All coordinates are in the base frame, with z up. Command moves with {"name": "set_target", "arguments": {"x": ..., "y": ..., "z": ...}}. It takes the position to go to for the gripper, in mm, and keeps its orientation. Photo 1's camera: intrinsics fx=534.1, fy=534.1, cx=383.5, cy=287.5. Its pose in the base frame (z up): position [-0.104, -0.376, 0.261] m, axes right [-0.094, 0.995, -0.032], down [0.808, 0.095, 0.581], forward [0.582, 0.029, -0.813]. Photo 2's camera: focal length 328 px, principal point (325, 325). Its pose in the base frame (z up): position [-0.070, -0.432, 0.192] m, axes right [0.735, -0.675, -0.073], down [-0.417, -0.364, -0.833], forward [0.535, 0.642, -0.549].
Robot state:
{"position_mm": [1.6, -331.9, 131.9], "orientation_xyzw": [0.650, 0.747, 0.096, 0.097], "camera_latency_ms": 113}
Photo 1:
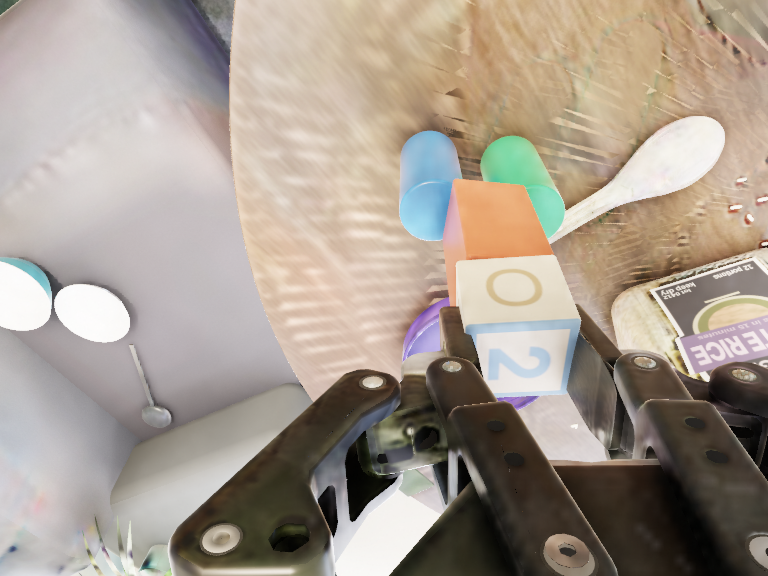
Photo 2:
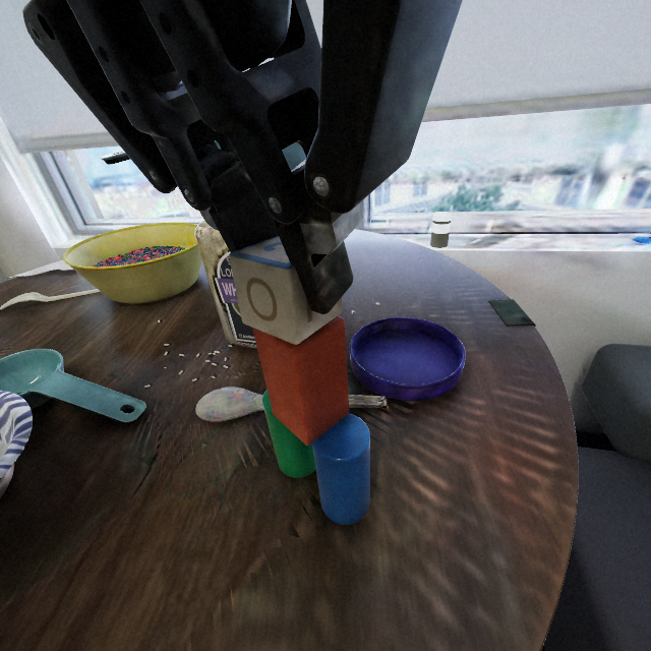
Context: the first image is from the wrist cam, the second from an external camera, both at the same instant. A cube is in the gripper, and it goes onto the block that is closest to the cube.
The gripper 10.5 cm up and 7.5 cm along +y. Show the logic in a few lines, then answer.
Now at [1.6, -331.9, 131.9]
Move by [0.0, 75.0, 105.0]
x: 1.6 + 0.0 = 1.6
y: -331.9 + 75.0 = -256.9
z: 131.9 + 105.0 = 236.9
So: {"name": "set_target", "arguments": {"x": 1.6, "y": -256.9, "z": 236.9}}
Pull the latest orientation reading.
[0.650, 0.747, 0.096, 0.097]
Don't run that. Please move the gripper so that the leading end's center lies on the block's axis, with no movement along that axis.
{"name": "set_target", "arguments": {"x": 4.3, "y": -330.8, "z": 131.9}}
